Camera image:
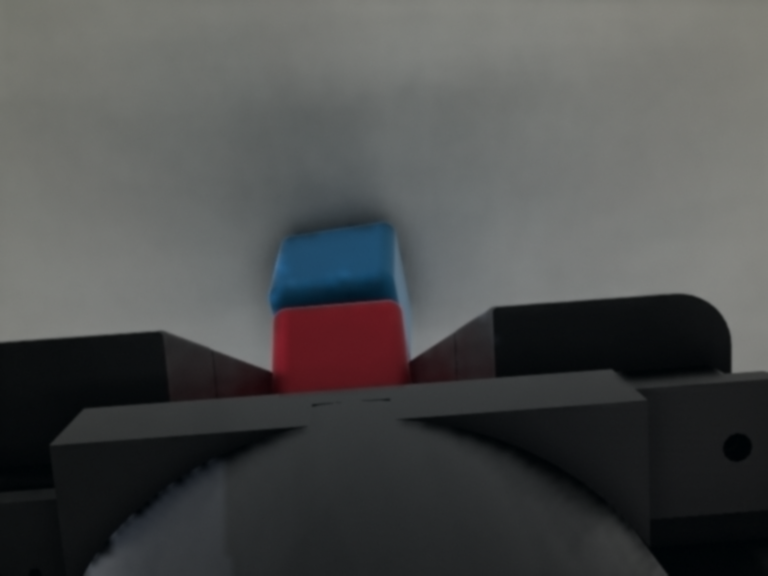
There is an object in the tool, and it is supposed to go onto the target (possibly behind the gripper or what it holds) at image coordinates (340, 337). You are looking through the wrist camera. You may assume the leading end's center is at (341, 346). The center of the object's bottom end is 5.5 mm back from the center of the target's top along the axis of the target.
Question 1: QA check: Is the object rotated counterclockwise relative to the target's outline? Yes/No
No
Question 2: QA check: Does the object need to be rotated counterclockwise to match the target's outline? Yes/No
Yes
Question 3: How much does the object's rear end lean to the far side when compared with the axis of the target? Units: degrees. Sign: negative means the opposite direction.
10
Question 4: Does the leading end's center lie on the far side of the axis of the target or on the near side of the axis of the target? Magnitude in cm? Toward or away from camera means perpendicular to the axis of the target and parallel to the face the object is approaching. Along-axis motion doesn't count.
Near side, 0.18 cm
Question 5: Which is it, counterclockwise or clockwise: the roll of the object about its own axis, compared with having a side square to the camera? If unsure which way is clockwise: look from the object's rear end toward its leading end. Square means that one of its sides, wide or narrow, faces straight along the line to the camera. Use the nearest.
Counterclockwise
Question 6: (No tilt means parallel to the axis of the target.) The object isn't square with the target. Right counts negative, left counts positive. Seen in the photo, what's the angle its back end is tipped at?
-7°
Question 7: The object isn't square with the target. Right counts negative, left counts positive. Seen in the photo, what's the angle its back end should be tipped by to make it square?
7°
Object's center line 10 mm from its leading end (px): (343, 382)
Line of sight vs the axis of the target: 35°
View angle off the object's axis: 45°
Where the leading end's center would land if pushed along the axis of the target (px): (343, 331)
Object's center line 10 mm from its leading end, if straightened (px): (338, 376)
